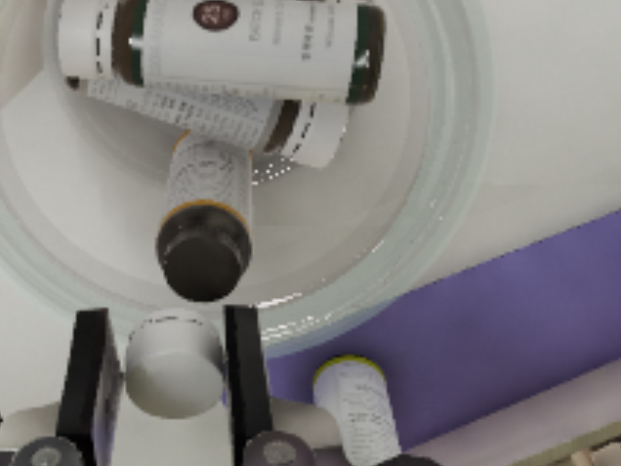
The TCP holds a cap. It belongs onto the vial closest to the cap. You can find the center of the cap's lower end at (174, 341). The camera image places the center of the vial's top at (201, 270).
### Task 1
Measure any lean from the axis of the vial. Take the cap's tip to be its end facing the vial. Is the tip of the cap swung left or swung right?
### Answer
It's swung left.
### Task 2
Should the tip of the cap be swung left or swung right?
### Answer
It should be swung right.
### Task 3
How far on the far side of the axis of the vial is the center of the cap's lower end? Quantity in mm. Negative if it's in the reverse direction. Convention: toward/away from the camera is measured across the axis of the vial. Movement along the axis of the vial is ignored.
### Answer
9.2
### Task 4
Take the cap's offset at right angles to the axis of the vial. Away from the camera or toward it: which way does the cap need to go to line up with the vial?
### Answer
toward
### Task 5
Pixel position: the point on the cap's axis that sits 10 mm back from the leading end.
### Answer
(174, 375)
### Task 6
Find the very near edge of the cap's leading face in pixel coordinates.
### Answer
(178, 307)
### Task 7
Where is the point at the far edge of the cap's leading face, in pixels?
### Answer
(170, 373)
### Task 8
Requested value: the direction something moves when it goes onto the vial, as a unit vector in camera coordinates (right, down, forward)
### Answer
[0.12, -0.46, 0.88]
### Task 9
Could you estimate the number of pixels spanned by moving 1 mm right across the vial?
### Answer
4.2
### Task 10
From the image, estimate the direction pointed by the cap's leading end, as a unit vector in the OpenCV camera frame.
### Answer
[0.03, -0.59, 0.81]
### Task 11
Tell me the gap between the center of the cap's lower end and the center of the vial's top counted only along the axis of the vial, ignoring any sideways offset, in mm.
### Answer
16.9
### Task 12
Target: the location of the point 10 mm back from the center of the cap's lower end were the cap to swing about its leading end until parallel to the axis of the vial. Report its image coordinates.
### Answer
(170, 369)
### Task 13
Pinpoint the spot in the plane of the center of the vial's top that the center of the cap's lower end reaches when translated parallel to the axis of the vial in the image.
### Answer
(179, 301)
